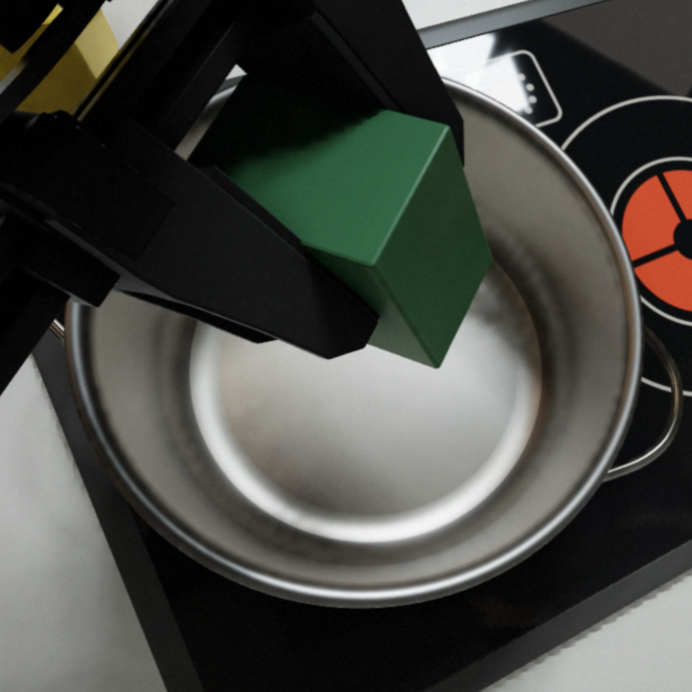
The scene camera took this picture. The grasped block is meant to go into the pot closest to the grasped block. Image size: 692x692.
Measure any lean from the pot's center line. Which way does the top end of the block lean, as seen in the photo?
Left

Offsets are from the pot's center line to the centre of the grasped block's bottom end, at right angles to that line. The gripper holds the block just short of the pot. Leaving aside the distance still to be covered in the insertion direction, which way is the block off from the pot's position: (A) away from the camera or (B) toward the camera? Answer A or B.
A

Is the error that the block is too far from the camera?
Yes

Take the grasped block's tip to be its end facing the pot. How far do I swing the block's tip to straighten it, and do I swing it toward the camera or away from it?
8°, away from the camera

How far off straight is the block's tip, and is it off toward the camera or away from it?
8°, toward the camera

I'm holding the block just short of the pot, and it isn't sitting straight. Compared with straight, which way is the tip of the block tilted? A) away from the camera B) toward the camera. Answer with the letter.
B
